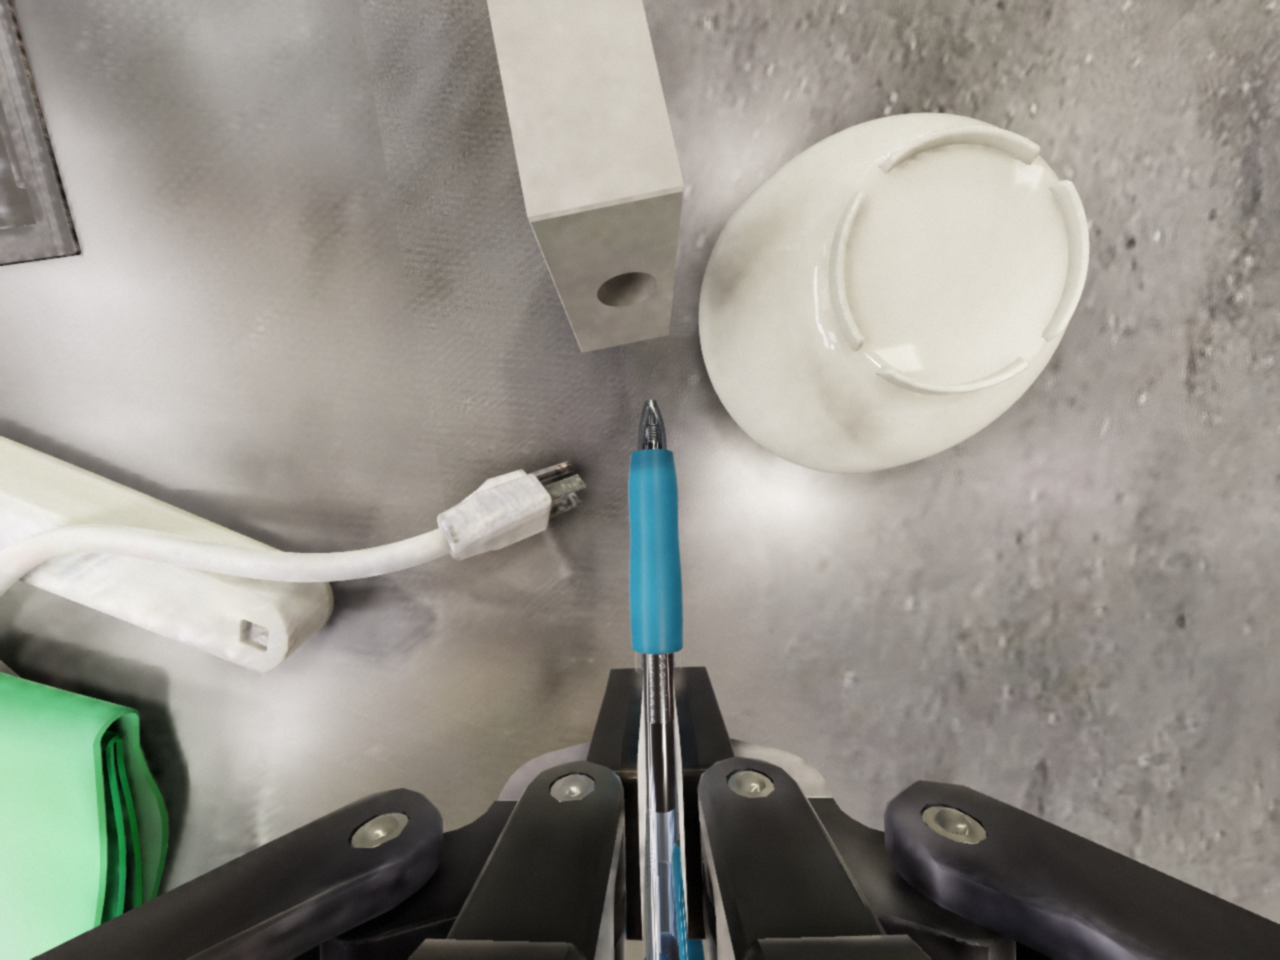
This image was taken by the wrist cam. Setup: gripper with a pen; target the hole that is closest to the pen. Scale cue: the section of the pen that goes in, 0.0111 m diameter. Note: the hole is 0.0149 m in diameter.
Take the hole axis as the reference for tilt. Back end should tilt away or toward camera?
away

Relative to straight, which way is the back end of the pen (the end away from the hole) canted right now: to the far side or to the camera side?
Camera side

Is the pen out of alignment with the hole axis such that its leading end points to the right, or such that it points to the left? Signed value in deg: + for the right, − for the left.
10

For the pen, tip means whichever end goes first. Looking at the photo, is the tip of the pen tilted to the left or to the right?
To the right.

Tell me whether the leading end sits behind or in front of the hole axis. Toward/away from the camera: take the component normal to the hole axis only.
In front

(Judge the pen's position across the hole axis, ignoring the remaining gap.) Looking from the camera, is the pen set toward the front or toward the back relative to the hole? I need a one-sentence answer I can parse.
It is set toward the front.

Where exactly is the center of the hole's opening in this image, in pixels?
(627,290)

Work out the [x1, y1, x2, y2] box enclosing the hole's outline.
[597, 272, 657, 306]

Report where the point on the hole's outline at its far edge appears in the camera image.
(630,305)

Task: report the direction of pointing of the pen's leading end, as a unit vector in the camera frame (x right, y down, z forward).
[-0.03, -0.99, 0.16]

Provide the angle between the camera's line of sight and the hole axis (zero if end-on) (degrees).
61

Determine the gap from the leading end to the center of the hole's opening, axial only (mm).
29

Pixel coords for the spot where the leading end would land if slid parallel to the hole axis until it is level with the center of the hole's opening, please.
(626,283)
